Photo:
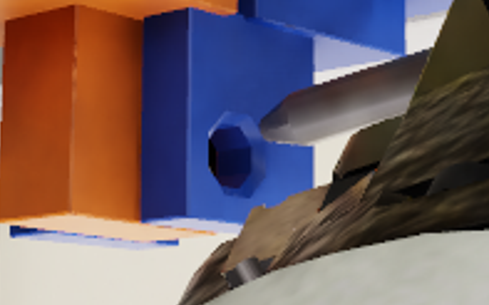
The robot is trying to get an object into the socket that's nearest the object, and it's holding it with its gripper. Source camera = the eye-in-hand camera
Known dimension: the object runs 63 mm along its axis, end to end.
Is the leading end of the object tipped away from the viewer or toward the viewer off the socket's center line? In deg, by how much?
toward, 14°
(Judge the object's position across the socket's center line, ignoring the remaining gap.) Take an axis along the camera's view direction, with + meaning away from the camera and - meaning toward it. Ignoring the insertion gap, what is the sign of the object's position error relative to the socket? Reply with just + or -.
+
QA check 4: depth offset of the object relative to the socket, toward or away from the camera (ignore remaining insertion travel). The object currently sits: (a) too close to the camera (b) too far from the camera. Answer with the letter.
b
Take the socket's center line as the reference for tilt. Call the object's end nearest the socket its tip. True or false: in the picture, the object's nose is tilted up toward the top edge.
False
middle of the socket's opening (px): [237, 155]
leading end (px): [263, 130]
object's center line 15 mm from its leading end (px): [377, 94]
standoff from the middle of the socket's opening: 2.3 mm
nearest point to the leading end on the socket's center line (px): [252, 153]
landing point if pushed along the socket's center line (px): [248, 133]
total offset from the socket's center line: 3.3 mm
